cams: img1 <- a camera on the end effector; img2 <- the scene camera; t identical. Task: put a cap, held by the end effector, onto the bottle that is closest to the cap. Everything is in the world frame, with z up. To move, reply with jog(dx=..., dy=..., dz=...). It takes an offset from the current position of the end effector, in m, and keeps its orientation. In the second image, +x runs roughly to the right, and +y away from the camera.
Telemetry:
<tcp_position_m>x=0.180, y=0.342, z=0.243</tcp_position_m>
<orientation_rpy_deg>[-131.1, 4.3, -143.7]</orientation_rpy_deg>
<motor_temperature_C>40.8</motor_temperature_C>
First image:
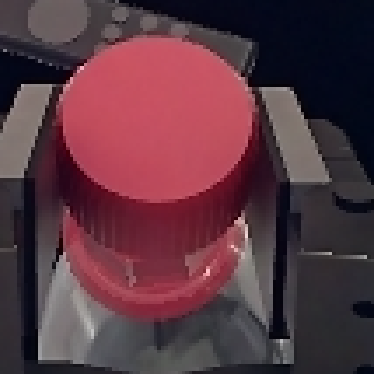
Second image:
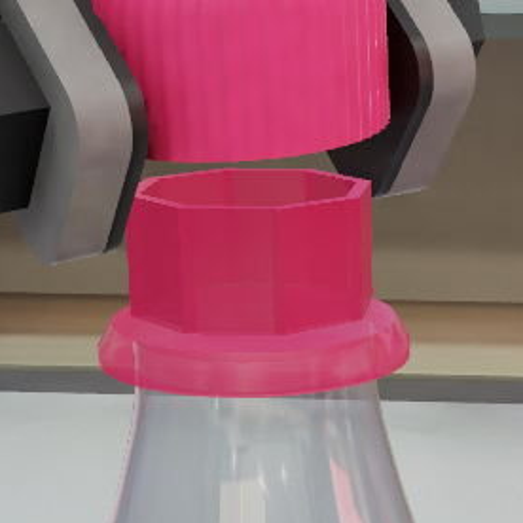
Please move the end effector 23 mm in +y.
jog(dx=0.000, dy=0.023, dz=0.000)

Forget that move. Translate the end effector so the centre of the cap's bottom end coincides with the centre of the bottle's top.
jog(dx=0.001, dy=0.002, dz=-0.007)
